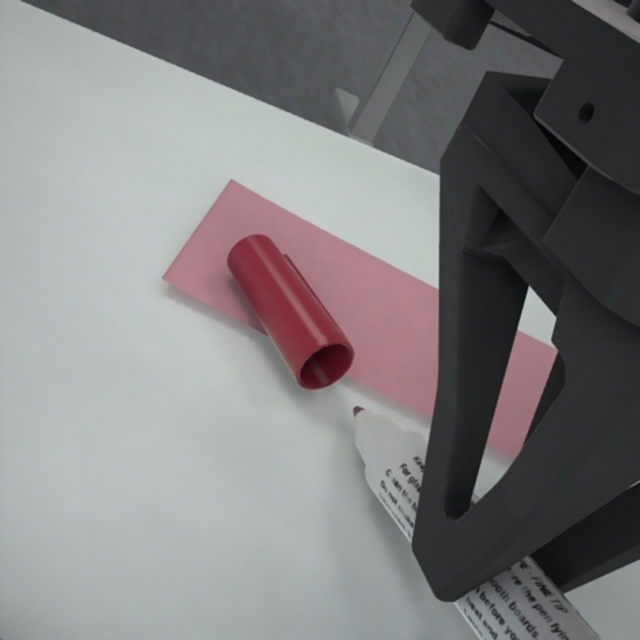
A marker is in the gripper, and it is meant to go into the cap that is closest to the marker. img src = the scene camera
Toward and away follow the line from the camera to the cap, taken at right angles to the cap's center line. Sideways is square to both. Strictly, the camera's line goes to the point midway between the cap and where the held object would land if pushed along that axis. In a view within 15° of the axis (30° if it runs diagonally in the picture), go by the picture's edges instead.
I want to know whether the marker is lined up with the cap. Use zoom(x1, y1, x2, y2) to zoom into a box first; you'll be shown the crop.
zoom(240, 320, 440, 520)
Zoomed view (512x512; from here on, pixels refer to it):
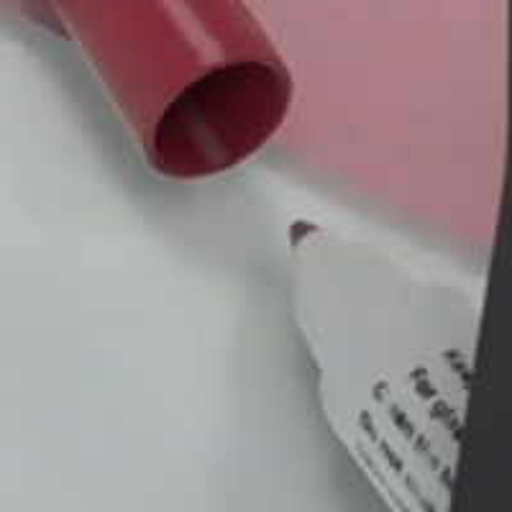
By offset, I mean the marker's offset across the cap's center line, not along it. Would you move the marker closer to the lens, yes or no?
Yes
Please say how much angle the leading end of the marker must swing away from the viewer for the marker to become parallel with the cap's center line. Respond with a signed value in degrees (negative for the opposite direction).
-19
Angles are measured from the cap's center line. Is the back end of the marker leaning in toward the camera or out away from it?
toward
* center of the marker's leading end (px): [294, 223]
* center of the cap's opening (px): [220, 119]
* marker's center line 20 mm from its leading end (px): [382, 334]
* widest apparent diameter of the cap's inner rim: 148 px
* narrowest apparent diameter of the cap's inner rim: 86 px
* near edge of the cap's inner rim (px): [195, 82]
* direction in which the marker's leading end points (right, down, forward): [-0.36, -0.41, 0.84]
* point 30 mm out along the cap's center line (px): [381, 355]
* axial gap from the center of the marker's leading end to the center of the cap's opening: 7.7 mm
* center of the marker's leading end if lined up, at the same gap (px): [259, 175]
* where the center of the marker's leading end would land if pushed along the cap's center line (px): [256, 167]
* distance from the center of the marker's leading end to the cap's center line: 9.8 mm
